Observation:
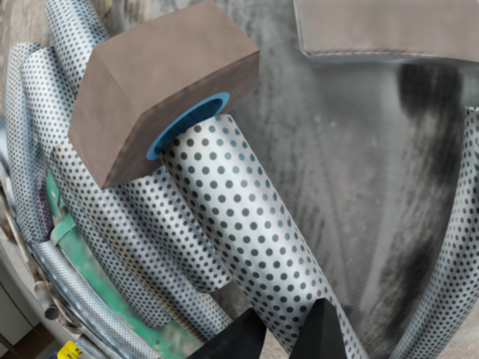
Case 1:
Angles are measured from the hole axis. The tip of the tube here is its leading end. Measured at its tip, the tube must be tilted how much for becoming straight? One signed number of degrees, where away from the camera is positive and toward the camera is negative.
-4°

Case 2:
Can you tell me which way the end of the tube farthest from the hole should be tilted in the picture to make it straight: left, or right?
Right
